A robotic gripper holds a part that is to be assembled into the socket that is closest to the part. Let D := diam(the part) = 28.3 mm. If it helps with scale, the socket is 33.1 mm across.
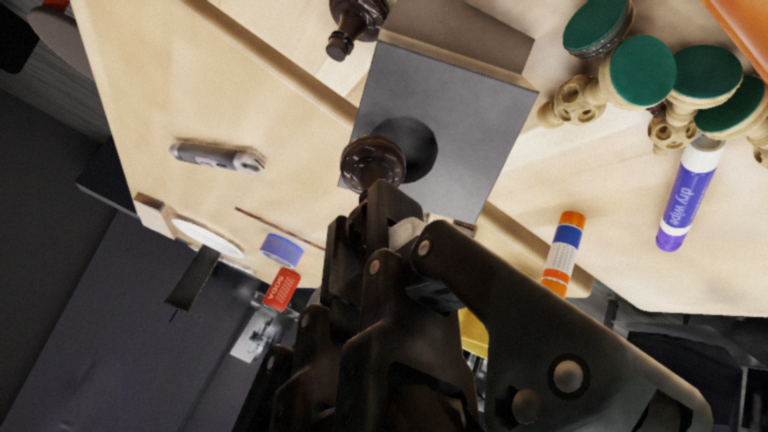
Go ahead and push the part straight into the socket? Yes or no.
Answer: No. Swing the part's tail end 4 deg left and 10 deg to the near side, pivoting on its leading end. Shift the part 12.7 mm right. Then slide it straight in.
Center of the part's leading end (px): (372, 161)
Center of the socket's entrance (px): (401, 151)
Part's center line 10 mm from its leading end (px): (373, 175)
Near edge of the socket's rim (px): (404, 115)
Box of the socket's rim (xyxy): [365, 116, 437, 183]
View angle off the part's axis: 34 deg
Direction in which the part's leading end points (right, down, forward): [-0.04, -0.65, 0.76]
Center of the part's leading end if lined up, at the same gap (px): (401, 162)
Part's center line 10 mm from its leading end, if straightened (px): (371, 171)
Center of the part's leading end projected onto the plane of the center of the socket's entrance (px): (374, 150)
